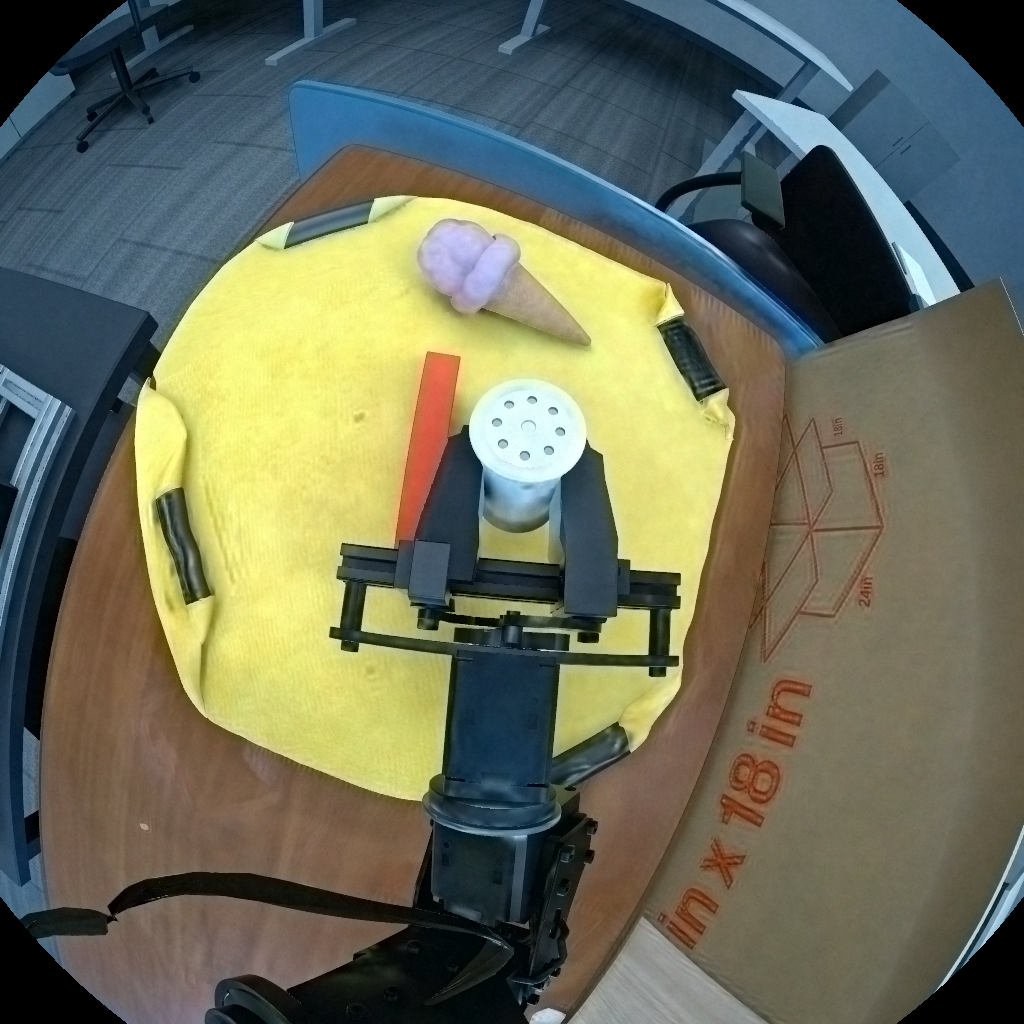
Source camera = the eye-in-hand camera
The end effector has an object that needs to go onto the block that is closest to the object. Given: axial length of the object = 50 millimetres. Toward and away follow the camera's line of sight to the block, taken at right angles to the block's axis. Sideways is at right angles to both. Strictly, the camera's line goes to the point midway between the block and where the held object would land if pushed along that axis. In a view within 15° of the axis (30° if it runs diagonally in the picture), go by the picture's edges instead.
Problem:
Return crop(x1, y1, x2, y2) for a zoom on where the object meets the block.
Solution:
crop(200, 310, 660, 770)
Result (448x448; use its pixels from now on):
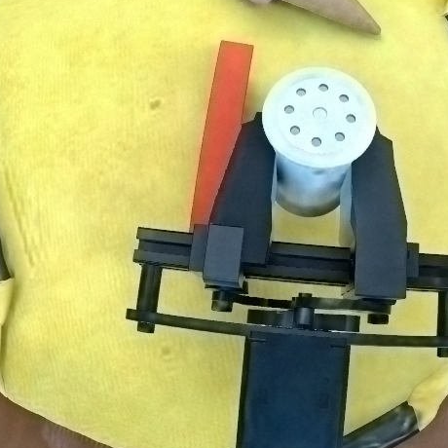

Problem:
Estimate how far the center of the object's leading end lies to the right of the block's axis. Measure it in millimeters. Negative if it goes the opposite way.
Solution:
34

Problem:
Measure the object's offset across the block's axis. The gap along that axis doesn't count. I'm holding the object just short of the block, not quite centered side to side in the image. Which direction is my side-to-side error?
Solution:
Rightward.

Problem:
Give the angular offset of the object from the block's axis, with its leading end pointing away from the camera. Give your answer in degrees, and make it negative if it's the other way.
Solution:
-2

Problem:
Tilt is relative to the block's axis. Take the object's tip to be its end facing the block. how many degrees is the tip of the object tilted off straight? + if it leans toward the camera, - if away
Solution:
+2°

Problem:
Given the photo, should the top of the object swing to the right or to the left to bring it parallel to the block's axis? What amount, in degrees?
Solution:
Right, 12 deg

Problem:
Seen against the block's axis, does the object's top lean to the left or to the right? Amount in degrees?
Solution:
Left, 12 deg

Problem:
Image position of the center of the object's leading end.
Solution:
[309, 177]

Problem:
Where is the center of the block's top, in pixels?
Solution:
[220, 145]

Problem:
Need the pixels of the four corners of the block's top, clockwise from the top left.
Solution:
[220, 38], [254, 44], [223, 268], [184, 263]

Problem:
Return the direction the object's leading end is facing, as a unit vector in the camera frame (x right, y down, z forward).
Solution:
[-0.05, 0.29, 0.96]

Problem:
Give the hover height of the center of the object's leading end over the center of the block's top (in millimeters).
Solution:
3 mm

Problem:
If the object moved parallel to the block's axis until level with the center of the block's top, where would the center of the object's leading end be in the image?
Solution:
[306, 179]
